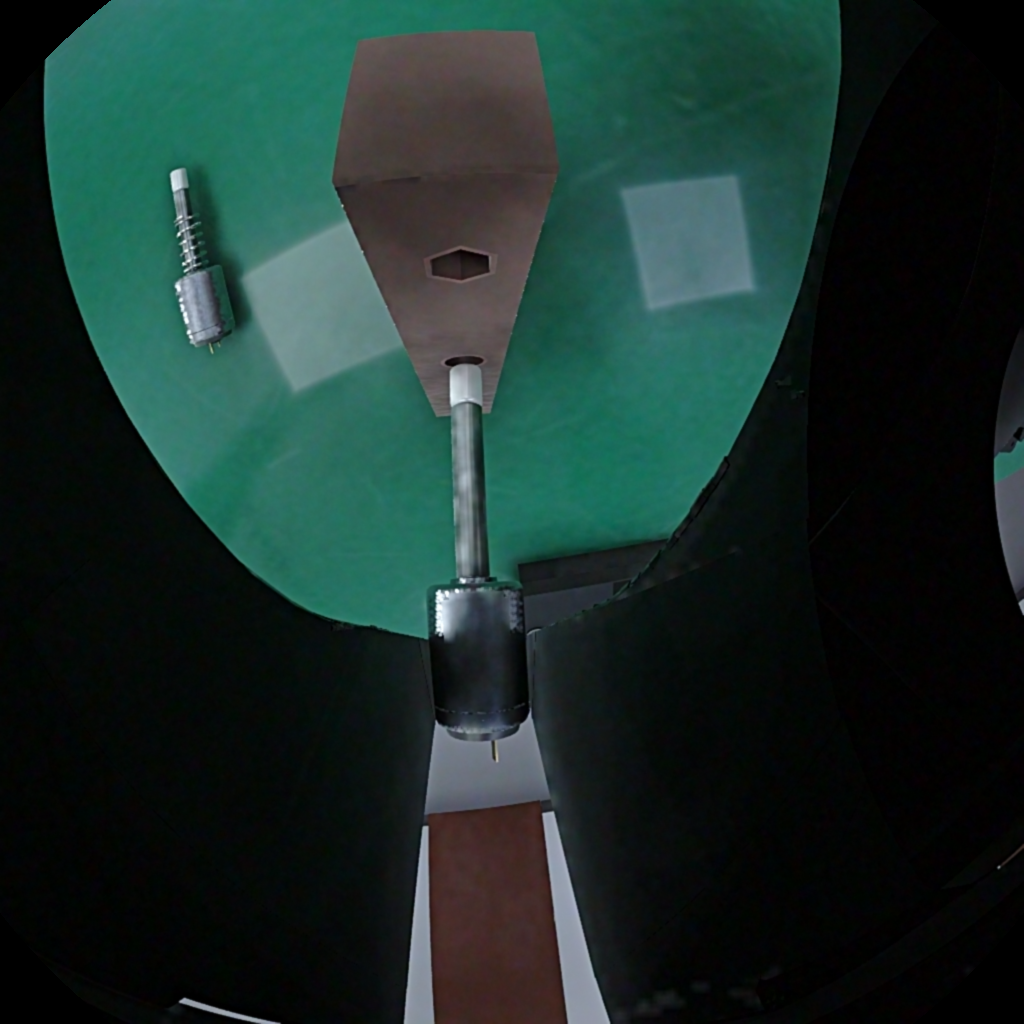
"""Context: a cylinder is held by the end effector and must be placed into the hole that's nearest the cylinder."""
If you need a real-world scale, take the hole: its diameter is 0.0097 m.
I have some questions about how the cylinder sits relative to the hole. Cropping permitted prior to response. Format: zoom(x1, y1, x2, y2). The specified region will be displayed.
zoom(400, 330, 550, 480)
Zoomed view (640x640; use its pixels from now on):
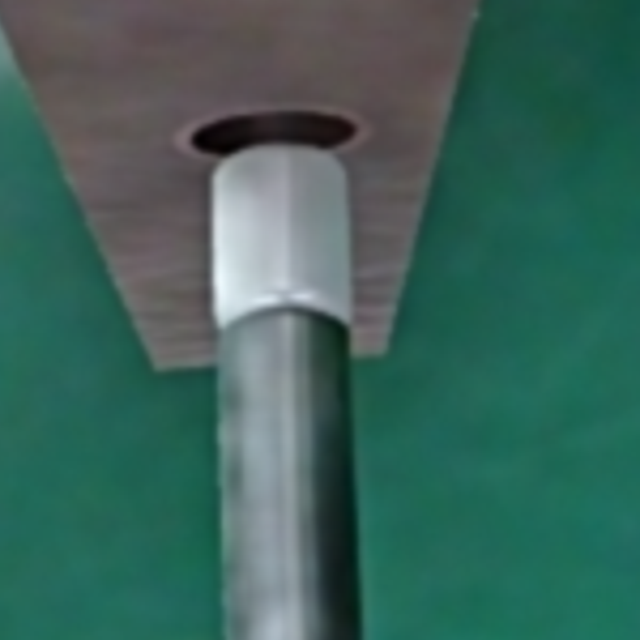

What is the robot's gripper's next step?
Swing the cylinder's back end 11.7° further from the camera, pivoting on its leading end. Move the cylinder 3 mm further from the camera. Then guide it straight in.
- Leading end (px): [279, 167]
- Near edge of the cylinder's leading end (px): [278, 136]
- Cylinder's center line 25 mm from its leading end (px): [293, 595]
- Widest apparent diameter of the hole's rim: 167 px
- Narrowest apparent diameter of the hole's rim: 46 px
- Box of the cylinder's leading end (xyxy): [214, 136, 345, 195]
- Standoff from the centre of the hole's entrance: 3 mm
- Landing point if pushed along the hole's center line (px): [277, 120]
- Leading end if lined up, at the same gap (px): [276, 181]
